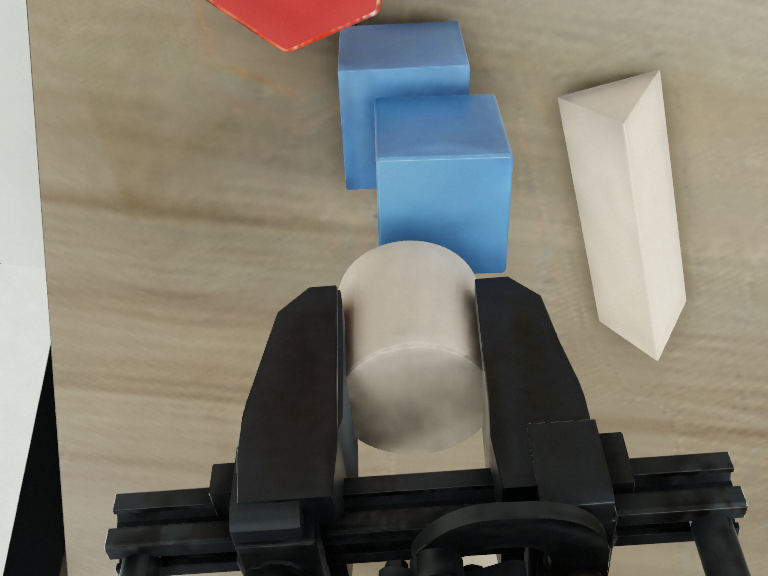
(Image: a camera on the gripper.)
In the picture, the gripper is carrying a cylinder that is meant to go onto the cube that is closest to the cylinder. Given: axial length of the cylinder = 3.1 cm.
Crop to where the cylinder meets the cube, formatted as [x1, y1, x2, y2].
[180, 30, 600, 450]
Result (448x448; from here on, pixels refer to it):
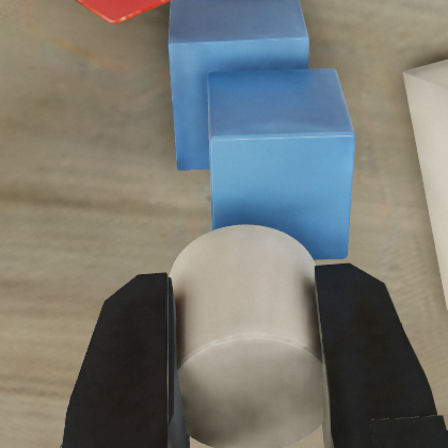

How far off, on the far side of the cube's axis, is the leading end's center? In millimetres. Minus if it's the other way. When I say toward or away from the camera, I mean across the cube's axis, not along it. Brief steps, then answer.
Leading end at (243, 283), cube at (281, 201)
Gap along the axis ≈ 7.1 mm
Pushed straight on, it lands at (242, 262)
Its miss has a component of 56.3 px away from the camera
Scale that way ≈ 4.29 px/mm
Offset = 56.3 / 4.29 = 13.1 mm
Answer: +13.1

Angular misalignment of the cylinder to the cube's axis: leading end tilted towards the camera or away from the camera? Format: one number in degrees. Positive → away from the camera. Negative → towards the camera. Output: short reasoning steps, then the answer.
If it were straight, the cylinder would be seen about 36° from end-on
It's seen about 40° from end-on
Its rear end leans 40 - 36 = 4° away from the camera, so its leading end points towards the camera
Answer: -4

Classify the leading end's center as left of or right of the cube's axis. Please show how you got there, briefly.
Leading end at (243, 283), cube at (281, 201)
Gap along the axis ≈ 7.1 mm
Pushed straight on, it lands at (242, 262)
Its miss has a component of 45.6 px left
Scale that way ≈ 5.12 px/mm
Offset = 45.6 / 5.12 = 8.9 mm
Answer: left

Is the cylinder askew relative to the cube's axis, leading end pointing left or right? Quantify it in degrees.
0°

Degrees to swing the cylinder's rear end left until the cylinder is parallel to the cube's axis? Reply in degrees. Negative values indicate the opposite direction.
0
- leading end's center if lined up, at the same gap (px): (284, 221)
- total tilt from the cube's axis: 4°
